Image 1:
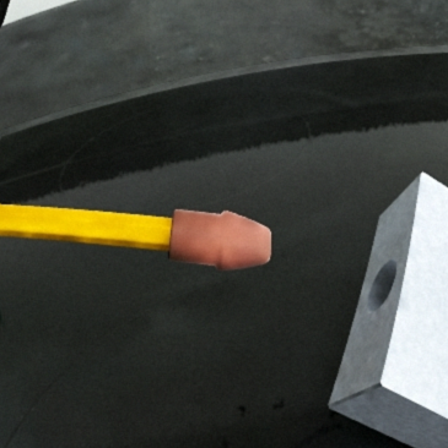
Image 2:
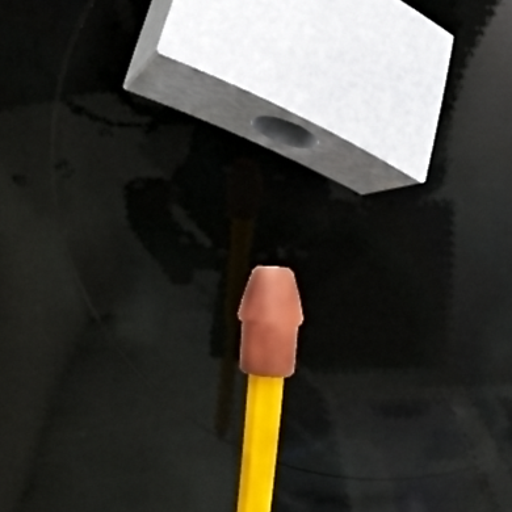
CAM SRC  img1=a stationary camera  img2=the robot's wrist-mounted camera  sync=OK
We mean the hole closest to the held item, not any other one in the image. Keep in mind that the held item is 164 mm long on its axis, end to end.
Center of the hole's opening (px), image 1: [381, 285]
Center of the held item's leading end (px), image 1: [269, 246]
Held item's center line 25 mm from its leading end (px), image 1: [159, 233]
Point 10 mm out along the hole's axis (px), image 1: [347, 266]
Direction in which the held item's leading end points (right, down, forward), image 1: [0.99, 0.11, 0.02]
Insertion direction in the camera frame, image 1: [0.90, 0.44, 0.02]
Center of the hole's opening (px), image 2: [284, 132]
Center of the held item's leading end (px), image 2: [273, 267]
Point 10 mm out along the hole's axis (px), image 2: [273, 173]
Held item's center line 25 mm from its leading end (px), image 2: [265, 383]
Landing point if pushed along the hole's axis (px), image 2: [307, 142]
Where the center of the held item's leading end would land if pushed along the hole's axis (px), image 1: [378, 303]
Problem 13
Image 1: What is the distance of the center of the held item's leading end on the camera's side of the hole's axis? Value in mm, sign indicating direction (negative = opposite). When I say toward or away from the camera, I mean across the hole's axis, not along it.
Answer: 3.6
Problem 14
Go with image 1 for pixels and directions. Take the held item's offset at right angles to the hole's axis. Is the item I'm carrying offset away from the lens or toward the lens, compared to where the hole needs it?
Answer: It's offset toward the lens.
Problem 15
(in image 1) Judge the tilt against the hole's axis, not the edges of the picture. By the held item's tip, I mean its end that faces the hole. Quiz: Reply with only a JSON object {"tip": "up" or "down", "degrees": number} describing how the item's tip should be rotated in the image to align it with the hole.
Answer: {"tip": "down", "degrees": 19}
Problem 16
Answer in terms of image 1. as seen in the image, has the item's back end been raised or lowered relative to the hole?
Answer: it's been lowered.
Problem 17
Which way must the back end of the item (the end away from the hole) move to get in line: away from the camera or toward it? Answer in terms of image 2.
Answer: Toward it
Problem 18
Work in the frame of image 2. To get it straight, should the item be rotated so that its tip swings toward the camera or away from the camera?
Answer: Away from the camera
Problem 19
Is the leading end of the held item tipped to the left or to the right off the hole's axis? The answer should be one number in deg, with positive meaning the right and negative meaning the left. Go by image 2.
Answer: -13
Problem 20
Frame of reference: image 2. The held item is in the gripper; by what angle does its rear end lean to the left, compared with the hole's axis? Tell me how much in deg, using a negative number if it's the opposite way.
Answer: -13
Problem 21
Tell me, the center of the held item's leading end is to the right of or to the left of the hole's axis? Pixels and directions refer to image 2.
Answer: Right
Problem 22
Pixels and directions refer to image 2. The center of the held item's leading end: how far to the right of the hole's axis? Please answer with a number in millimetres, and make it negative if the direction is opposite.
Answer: 5.2
